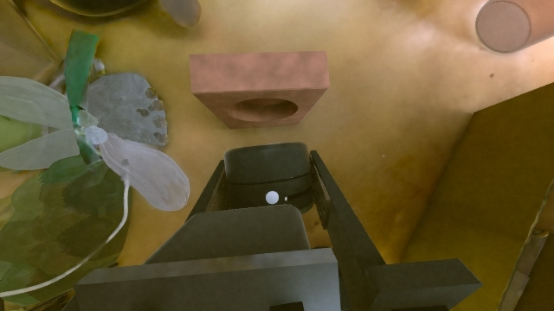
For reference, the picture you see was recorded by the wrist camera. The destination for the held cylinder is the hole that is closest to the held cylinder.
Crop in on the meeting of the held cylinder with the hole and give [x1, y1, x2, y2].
[140, 40, 390, 290]
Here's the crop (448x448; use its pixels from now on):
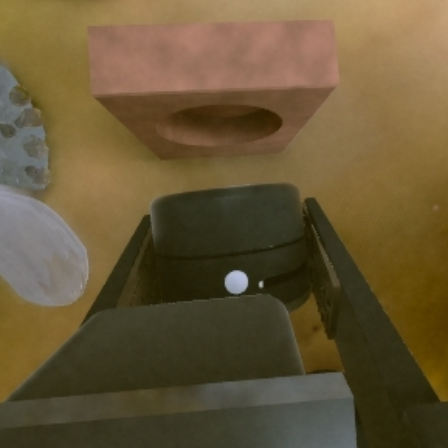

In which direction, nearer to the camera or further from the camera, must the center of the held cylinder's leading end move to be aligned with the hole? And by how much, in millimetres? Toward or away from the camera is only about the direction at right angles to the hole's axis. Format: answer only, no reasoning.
20.2 mm further

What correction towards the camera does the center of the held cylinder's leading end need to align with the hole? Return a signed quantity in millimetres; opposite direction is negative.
-20.2

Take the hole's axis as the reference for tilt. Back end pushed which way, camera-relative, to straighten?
Toward the camera.

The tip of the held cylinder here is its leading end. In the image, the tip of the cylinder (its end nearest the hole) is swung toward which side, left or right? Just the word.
left
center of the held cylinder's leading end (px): [225, 190]
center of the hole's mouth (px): [220, 129]
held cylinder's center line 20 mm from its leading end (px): [231, 242]
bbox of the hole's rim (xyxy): [156, 104, 282, 146]
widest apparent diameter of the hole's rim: 127 px
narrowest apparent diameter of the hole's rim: 41 px
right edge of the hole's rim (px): [281, 126]
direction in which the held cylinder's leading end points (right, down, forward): [-0.11, -0.99, -0.03]
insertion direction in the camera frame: [-0.07, -1.00, 0.04]
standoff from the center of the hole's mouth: 30.0 mm
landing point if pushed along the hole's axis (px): [219, 112]
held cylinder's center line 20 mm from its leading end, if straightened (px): [228, 242]
